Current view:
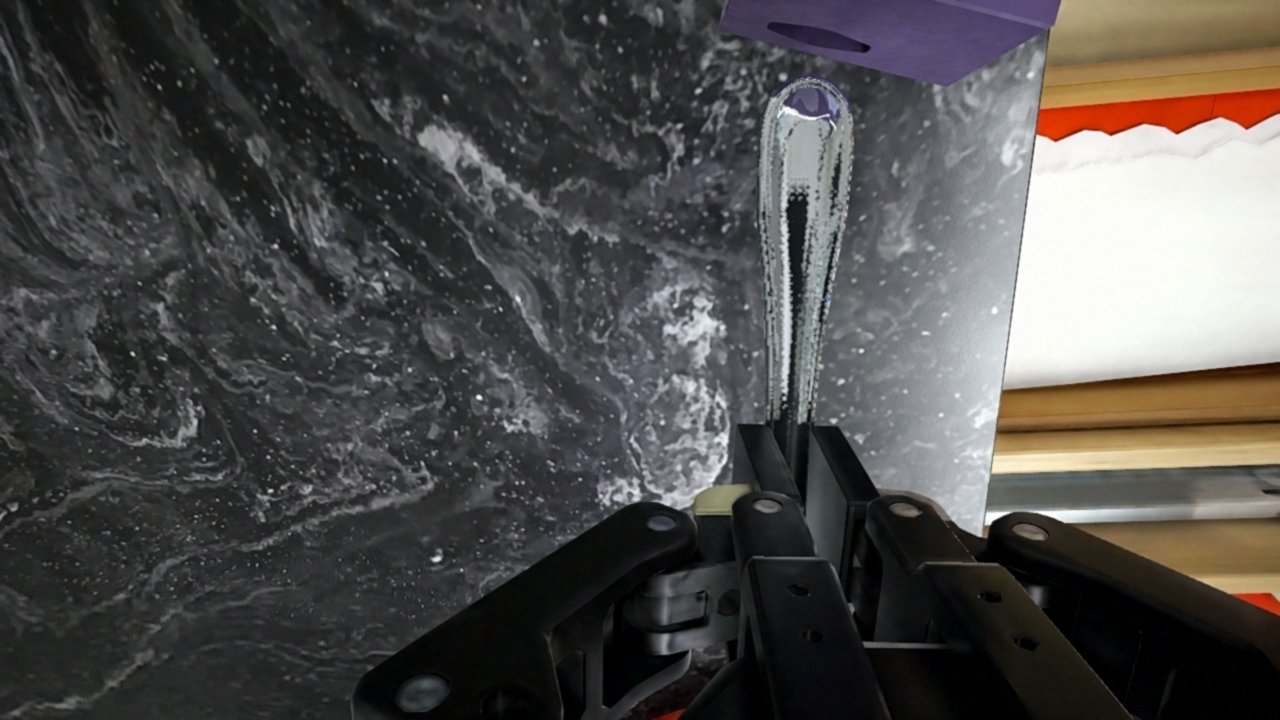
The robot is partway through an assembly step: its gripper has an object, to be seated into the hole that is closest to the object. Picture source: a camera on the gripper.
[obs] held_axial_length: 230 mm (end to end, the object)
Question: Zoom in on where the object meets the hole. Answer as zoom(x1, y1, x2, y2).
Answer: zoom(620, 0, 1140, 520)
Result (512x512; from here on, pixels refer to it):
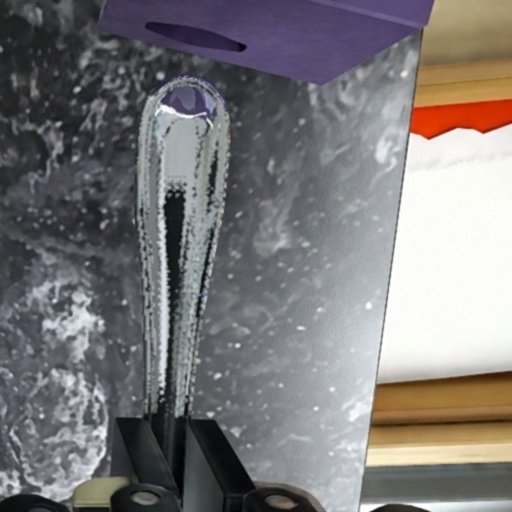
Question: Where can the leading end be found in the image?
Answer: (186, 74)
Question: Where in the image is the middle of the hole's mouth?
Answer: (195, 37)
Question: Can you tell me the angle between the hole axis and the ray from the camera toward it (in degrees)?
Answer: 71 degrees
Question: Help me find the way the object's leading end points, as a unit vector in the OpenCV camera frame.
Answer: [0.02, -0.99, -0.13]
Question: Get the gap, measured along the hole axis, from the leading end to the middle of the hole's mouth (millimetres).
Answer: 8.4 mm
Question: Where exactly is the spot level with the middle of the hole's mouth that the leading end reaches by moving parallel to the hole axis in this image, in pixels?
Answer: (196, 34)
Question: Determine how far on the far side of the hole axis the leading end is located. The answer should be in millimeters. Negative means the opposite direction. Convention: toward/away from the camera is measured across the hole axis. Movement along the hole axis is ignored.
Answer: -1.6
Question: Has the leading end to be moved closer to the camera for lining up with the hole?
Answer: no
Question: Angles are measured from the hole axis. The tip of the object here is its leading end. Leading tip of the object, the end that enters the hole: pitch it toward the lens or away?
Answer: Away
